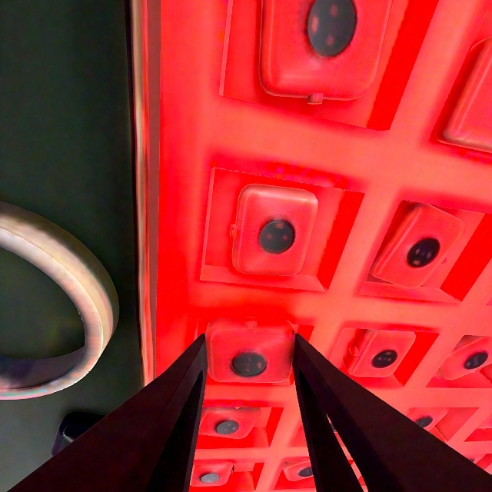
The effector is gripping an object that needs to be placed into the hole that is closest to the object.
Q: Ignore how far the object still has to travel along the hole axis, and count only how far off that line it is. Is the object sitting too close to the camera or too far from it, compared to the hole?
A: Too close

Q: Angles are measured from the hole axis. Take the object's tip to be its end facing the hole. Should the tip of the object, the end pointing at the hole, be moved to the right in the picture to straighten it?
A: No

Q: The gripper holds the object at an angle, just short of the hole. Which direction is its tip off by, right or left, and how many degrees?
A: Right, 5.2 degrees

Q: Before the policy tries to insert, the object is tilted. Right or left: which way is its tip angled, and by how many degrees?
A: Right, 5.2 degrees

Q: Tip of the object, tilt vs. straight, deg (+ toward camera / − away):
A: -3.1°

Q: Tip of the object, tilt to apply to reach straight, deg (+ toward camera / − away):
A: 3.1°

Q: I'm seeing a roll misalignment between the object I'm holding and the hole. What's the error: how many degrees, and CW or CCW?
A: 9.0° CCW
